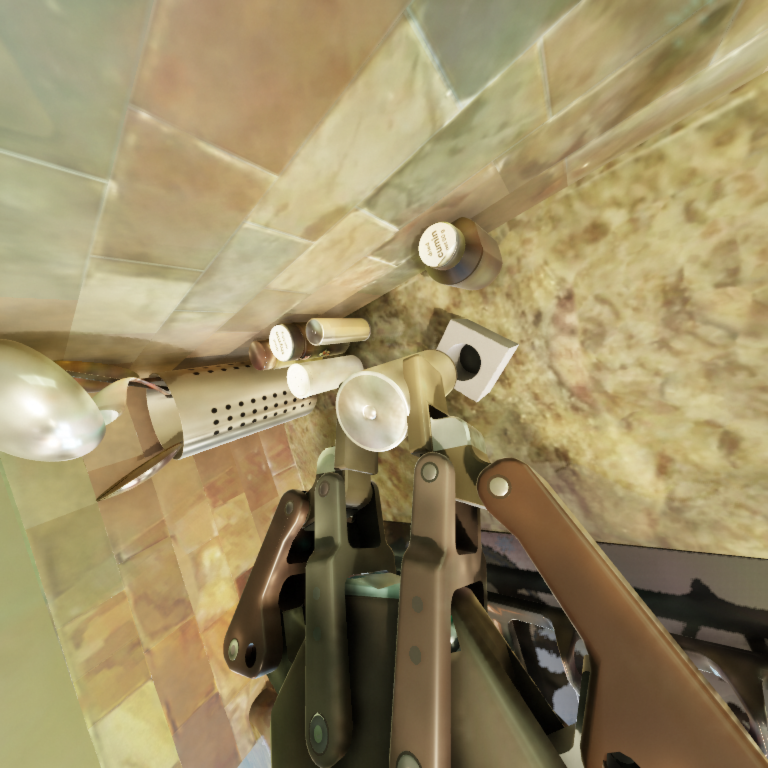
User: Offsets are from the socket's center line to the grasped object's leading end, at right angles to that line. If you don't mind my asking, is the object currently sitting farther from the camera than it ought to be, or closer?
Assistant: closer

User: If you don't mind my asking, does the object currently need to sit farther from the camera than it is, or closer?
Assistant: farther

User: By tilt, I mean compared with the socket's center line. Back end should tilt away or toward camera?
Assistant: away

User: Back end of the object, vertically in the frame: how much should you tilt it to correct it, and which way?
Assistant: 3°, up
